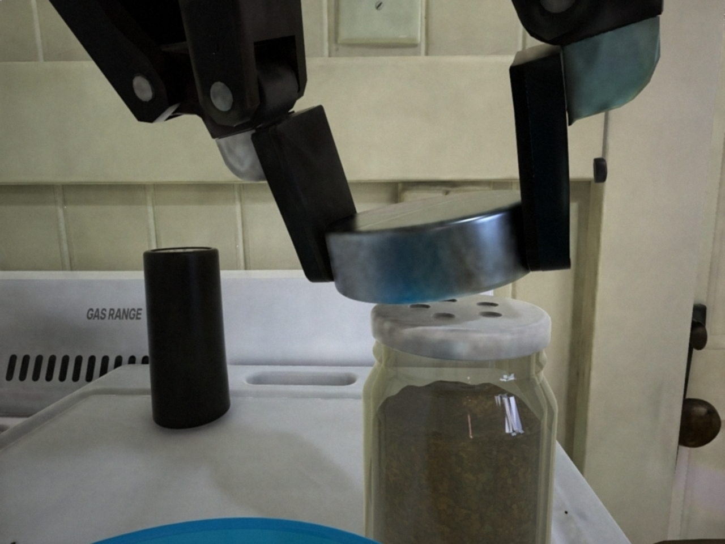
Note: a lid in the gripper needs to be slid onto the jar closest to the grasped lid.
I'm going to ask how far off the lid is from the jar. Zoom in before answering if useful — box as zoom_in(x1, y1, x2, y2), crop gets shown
zoom_in(300, 70, 680, 450)
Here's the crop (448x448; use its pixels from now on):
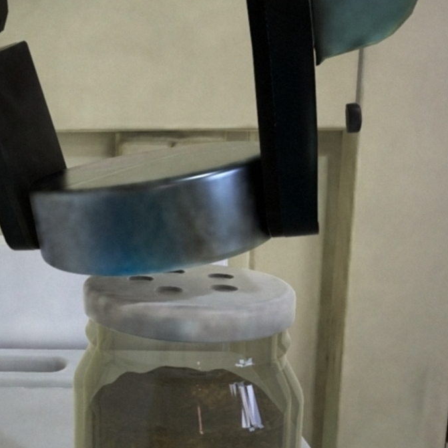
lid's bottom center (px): (156, 235)
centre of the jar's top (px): (184, 280)
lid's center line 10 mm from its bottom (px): (148, 184)
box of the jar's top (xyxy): [82, 261, 294, 308]
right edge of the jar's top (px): (293, 283)
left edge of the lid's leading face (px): (45, 249)
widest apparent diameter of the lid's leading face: 241 px
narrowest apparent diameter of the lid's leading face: 65 px
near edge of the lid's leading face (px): (154, 275)
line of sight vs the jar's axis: 77°
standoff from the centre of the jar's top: 0.0082 m
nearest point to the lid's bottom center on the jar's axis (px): (185, 237)
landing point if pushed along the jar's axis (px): (155, 277)

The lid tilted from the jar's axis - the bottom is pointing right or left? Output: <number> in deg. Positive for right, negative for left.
+8

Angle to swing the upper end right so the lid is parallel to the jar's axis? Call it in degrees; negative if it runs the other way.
+8

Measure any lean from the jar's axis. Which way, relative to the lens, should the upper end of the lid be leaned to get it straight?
Away from the lens

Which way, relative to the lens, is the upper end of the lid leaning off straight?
Toward the lens

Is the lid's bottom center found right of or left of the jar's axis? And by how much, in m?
0.0054 m left

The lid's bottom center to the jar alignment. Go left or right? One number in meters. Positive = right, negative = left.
+0.0054

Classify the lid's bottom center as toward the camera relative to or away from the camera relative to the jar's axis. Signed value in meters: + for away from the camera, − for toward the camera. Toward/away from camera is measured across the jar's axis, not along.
+0.0016
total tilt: 11°
